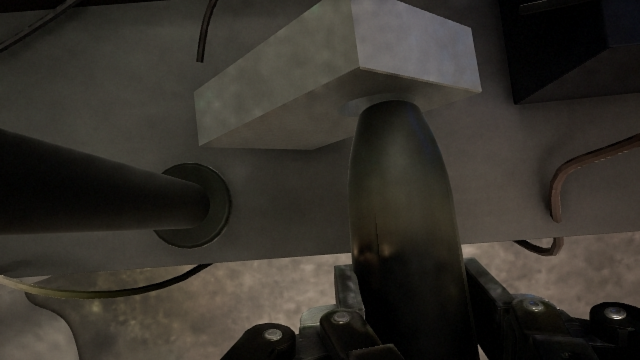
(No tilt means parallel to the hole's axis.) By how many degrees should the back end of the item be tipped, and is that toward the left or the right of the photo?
2°, toward the right.

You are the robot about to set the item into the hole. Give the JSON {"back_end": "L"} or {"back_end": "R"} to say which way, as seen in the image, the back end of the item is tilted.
{"back_end": "L"}

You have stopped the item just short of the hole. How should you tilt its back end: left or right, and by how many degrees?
Right, 2°

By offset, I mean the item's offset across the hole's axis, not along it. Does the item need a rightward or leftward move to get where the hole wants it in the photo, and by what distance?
Leftward, 5 mm

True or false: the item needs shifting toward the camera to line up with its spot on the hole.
False

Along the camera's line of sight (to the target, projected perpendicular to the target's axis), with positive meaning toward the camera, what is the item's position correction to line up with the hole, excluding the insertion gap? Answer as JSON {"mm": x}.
{"mm": -10}

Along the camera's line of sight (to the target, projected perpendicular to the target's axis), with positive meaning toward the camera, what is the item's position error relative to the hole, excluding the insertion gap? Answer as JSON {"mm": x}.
{"mm": 10}

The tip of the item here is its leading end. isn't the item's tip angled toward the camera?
no
